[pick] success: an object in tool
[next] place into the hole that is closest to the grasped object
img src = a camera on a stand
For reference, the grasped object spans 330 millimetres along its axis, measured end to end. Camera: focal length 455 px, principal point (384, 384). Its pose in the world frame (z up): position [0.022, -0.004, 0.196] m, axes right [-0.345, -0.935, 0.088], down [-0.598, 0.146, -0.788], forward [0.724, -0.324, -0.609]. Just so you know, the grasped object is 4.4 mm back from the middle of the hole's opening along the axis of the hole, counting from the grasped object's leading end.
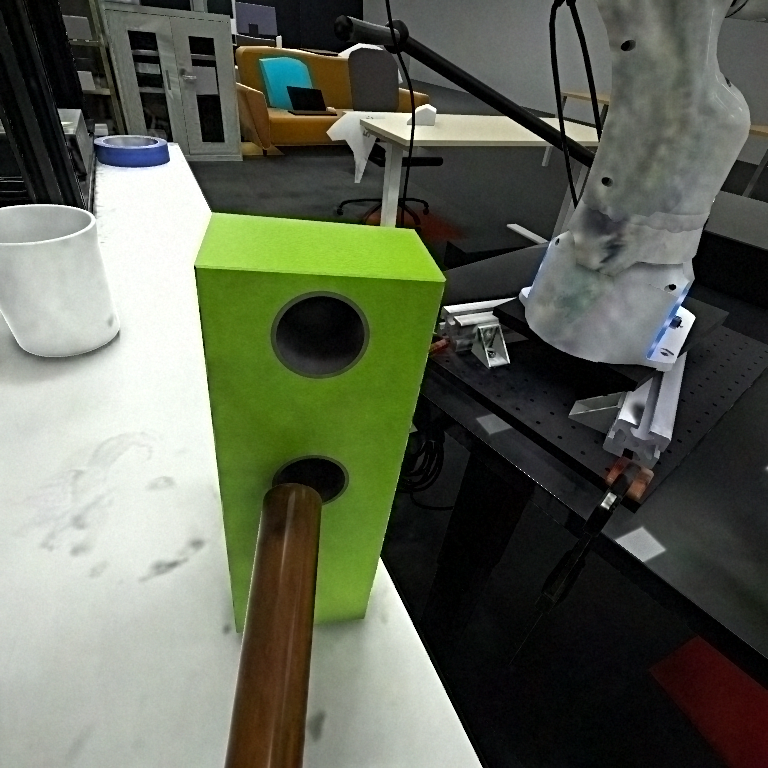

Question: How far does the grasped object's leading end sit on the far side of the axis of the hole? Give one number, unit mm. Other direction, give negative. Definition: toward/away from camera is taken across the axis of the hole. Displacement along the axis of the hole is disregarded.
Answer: -1.1

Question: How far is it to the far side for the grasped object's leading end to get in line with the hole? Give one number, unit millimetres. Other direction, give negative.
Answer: 1.1

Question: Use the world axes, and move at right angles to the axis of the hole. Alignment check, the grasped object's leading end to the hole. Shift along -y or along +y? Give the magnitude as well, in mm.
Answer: -y, 5.0 mm

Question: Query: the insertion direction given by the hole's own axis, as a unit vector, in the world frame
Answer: [0.98, -0.18, 0.00]

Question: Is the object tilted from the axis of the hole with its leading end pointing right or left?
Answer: Right

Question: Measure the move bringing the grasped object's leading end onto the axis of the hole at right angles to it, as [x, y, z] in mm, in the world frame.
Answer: [-0.9, -5.0, -1.0]

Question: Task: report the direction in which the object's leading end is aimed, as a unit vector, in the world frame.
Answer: [0.94, -0.29, 0.16]

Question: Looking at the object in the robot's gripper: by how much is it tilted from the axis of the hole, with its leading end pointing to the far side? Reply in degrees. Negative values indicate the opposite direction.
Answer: -9

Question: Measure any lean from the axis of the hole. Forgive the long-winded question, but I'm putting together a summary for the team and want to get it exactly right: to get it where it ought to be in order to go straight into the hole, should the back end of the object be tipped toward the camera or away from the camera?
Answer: Toward

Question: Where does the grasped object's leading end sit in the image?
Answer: (293, 494)

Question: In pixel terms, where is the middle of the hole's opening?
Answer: (311, 482)

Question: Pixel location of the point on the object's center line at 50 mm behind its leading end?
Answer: (269, 712)

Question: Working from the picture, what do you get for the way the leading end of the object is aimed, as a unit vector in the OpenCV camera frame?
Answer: [-0.04, -0.73, 0.68]

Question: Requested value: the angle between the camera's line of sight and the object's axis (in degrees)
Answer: 61°

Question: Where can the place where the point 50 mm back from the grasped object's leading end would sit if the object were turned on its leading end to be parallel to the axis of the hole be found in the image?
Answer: (298, 699)

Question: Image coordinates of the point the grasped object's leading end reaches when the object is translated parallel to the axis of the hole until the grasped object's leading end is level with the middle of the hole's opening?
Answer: (293, 481)
